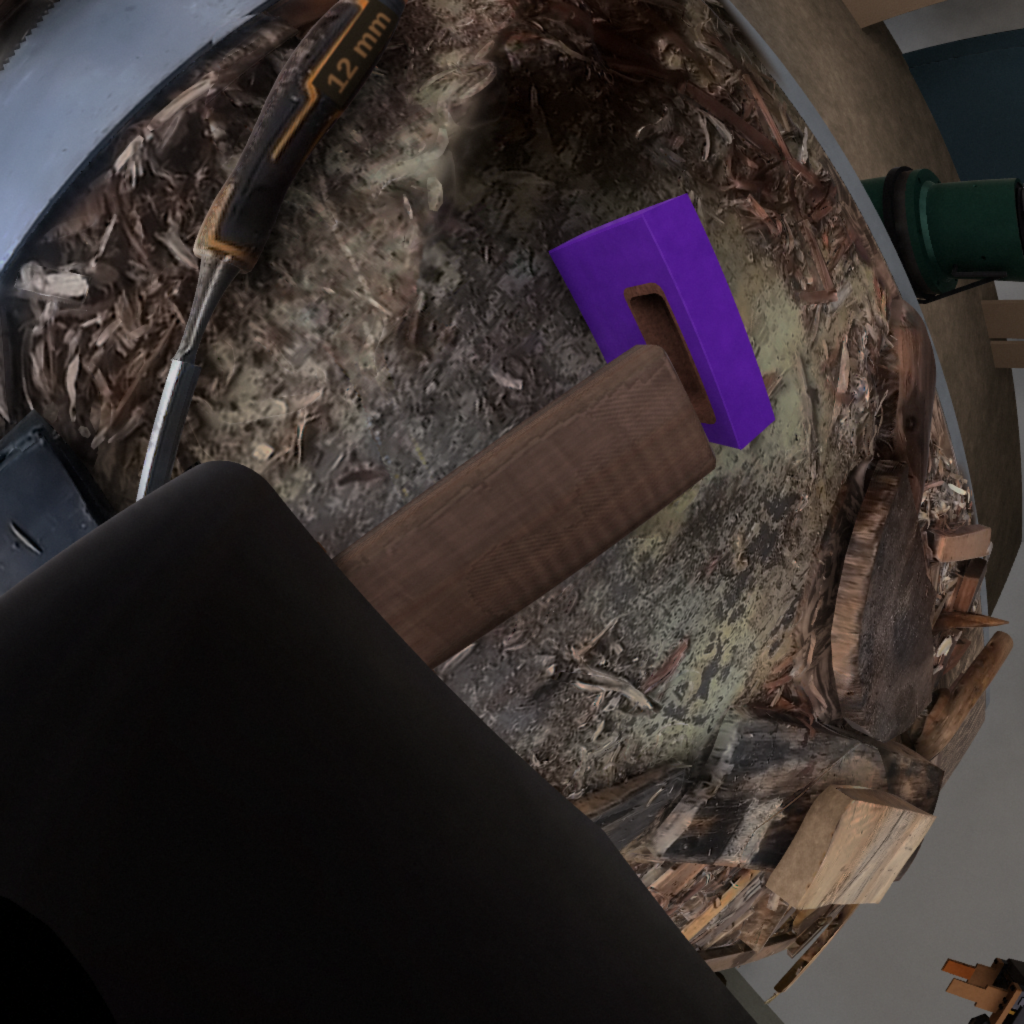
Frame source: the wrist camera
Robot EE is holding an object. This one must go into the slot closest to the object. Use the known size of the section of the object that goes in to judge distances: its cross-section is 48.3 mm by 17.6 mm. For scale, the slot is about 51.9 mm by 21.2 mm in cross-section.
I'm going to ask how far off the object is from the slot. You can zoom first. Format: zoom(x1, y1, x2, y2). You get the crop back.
zoom(340, 190, 910, 760)
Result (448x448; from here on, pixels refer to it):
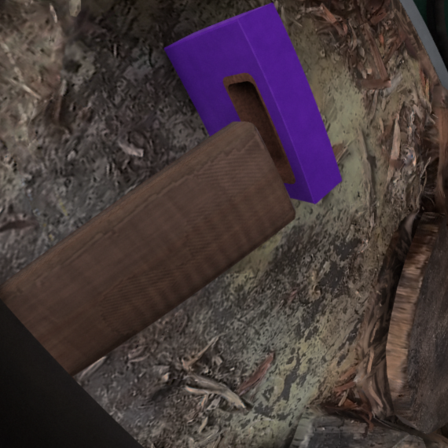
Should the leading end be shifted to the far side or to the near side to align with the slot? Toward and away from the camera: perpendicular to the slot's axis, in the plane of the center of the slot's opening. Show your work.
Leading end at (268, 168), slot at (260, 130)
Gap along the axis ≈ 19.9 mm
Pushed straight in, it lands at (298, 145)
Its miss has a component of 22.0 px to the near side
Scale that way ≈ 1.2 px/mm
Offset = 22.0 / 1.2 = 18.3 mm
So: Far side
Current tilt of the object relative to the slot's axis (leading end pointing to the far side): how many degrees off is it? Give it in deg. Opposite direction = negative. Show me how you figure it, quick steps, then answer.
Leading end at (268, 168)
50 mm back along its center line: (173, 236)
If it were straight, that would be at (178, 236)
The difference has a component of 4.3 px to the far side
At about 0.67 px/mm, that's 4.3 / 0.67 = 6.4 mm
Its rear end leans asin(6.4 / 50) = 7° that way, so its leading end points to the near side
So: -7
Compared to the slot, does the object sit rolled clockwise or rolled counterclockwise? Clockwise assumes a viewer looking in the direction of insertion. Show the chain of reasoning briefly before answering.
Across its leading end, its midline runs from (244, 119) to (288, 212)
Matched to the slot, that would run from (246, 120) to (287, 212)
So it's rolled about 2° counterclockwise
So: Counterclockwise
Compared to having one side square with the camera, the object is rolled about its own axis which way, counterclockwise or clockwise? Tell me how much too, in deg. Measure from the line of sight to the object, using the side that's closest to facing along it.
24° clockwise
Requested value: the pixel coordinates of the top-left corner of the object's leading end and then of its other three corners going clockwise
(235, 119), (255, 120), (299, 217), (279, 208)
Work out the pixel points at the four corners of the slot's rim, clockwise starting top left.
(225, 84), (252, 80), (293, 178), (265, 173)
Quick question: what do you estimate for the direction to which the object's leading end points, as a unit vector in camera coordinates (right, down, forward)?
[0.82, -0.58, 0.02]
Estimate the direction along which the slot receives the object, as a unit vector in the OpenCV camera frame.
[0.79, -0.59, 0.15]
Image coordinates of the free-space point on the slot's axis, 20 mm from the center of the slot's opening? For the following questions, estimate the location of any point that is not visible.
(230, 151)
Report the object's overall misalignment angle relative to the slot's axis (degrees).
8
